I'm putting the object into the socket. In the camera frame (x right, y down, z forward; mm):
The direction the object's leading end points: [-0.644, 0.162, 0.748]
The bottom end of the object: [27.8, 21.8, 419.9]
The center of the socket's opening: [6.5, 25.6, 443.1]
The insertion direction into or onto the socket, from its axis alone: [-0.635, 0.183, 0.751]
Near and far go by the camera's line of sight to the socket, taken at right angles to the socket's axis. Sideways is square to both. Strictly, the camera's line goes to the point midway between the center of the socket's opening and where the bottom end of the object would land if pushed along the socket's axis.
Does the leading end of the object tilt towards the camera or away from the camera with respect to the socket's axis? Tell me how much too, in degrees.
0 degrees
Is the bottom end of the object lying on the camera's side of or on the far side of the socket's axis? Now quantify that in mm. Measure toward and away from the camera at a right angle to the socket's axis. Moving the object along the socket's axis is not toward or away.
far side, 1.1 mm
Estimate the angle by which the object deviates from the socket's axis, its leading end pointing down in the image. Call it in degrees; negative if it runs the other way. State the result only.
-1
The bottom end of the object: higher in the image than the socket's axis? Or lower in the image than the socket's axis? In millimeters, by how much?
lower, 2.2 mm
